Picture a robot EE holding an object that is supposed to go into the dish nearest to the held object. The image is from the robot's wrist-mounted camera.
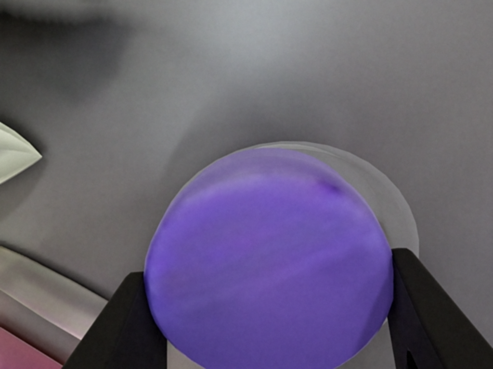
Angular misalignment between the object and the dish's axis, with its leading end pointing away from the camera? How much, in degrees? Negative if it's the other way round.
4

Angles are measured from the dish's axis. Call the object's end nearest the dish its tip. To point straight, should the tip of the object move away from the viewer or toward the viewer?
toward

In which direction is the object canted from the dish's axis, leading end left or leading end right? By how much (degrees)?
right, 2°

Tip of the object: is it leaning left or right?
Right.

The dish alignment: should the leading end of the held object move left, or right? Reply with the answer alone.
right

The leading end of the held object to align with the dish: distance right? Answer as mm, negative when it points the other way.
3.3

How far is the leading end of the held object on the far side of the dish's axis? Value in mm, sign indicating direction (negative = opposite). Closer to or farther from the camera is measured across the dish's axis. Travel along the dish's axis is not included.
-14.2

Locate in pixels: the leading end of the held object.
[268, 238]

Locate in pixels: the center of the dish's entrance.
[286, 263]

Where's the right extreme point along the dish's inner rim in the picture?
[411, 253]

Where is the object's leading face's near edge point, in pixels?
[259, 146]

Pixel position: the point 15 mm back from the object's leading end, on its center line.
[267, 279]

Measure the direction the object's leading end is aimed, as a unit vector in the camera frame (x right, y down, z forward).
[0.05, -0.36, 0.93]

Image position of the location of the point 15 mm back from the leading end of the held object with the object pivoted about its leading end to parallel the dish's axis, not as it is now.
[271, 285]

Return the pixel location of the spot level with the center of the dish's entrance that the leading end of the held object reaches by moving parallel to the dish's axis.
[266, 210]
